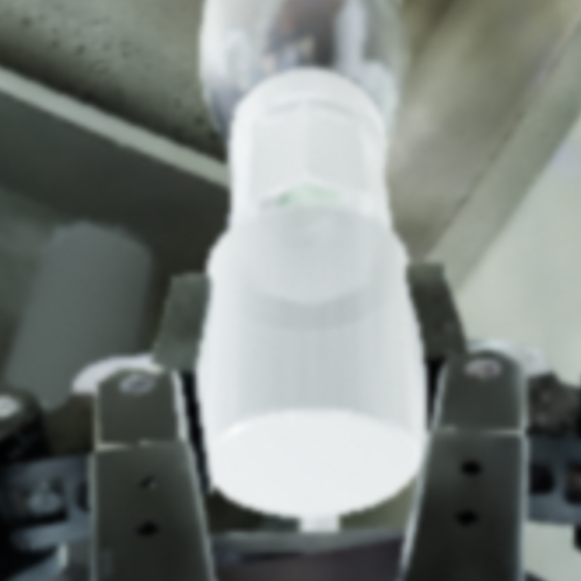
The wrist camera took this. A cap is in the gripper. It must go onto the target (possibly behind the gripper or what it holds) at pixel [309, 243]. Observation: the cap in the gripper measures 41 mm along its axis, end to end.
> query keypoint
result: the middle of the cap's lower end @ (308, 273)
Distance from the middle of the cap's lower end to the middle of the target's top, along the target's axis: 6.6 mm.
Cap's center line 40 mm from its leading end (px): (313, 464)
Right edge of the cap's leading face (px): (407, 269)
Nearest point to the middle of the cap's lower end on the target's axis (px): (310, 266)

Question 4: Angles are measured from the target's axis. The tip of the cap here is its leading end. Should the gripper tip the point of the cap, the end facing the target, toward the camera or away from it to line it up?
Away from it

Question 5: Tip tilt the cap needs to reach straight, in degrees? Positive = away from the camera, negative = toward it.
+10°
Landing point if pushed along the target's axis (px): (307, 251)
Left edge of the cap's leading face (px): (208, 276)

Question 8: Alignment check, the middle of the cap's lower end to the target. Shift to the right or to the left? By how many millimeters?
Right, 0.5 mm

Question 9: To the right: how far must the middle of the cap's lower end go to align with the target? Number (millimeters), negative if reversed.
0.5
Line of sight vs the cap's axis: 49 degrees

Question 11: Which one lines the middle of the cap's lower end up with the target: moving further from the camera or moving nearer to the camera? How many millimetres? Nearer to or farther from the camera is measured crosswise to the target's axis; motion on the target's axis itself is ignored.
Nearer, 1.6 mm
